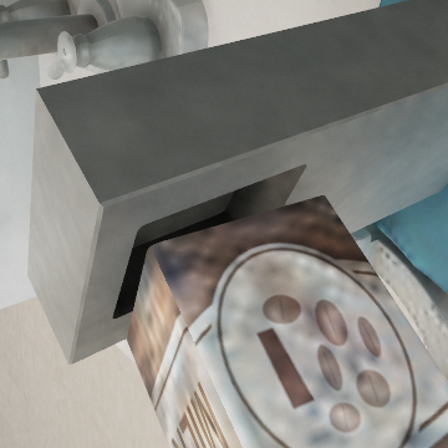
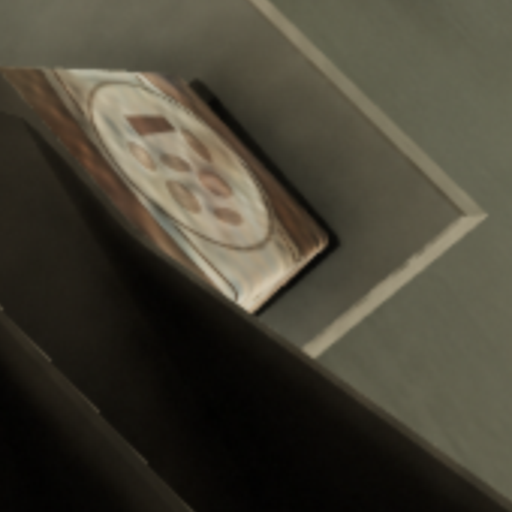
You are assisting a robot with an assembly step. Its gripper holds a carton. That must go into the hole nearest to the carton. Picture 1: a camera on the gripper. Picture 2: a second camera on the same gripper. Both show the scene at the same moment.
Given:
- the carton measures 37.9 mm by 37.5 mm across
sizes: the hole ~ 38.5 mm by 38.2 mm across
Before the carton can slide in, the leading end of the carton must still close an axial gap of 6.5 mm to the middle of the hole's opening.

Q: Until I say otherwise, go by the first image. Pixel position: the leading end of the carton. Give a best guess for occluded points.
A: [222, 271]

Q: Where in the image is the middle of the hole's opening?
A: [206, 244]

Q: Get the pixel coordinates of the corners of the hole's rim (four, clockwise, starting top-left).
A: [138, 226], [308, 162], [254, 256], [111, 320]

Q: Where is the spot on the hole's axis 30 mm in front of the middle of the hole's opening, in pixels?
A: [286, 373]

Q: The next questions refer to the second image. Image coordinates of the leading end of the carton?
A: [175, 222]

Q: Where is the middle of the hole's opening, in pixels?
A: [190, 222]

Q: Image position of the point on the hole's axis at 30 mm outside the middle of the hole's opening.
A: [106, 225]

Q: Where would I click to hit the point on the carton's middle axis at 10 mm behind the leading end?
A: [150, 230]

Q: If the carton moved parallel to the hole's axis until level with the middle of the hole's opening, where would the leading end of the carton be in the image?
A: [191, 221]

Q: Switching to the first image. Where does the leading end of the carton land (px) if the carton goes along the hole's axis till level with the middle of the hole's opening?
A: [206, 245]

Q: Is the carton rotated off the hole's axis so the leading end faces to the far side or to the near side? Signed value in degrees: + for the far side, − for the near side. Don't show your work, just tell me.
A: 6
